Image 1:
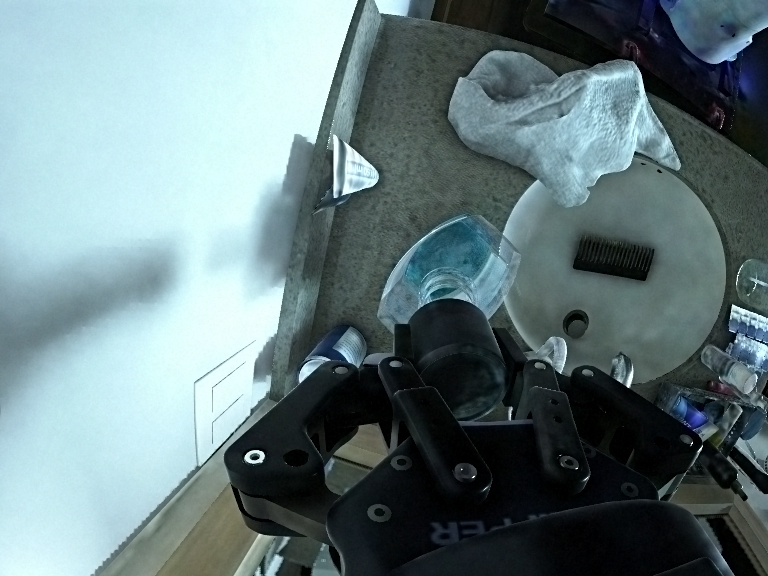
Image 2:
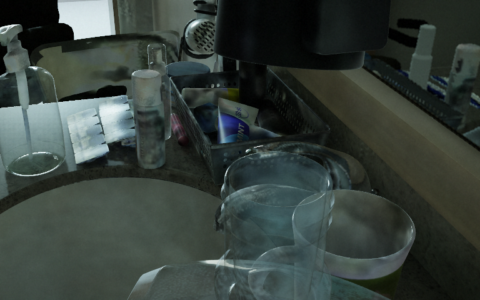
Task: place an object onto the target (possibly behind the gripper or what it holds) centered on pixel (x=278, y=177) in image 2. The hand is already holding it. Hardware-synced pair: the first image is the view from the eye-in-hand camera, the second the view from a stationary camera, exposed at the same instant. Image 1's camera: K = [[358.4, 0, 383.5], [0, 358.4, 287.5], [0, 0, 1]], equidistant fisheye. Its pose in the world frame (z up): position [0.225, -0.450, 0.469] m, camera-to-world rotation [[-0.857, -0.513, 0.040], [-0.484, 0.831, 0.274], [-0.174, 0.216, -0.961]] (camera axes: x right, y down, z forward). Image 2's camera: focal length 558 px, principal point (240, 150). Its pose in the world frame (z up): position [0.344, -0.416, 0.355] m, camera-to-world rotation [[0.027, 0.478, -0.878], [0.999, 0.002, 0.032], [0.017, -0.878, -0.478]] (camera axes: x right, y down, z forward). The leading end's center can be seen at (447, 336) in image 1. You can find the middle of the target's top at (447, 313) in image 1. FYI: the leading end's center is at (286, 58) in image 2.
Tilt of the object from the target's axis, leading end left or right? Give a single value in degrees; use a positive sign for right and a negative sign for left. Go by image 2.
-3
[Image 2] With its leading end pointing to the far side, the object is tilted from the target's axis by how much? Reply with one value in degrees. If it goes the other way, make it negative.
-12
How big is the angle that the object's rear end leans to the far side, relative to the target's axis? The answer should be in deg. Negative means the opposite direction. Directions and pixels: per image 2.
+12
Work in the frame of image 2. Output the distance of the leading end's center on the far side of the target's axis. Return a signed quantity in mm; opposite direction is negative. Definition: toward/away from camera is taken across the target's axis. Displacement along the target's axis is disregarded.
0
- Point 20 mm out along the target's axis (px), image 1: (447, 323)
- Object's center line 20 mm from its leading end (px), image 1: (453, 358)
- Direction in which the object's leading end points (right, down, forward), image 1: [0.03, -0.38, 0.92]
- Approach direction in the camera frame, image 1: [0.17, -0.22, 0.96]
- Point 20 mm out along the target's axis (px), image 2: (282, 119)
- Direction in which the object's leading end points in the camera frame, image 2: [-0.09, 0.95, 0.28]
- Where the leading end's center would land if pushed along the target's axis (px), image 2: (279, 176)
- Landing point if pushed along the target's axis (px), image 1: (448, 313)
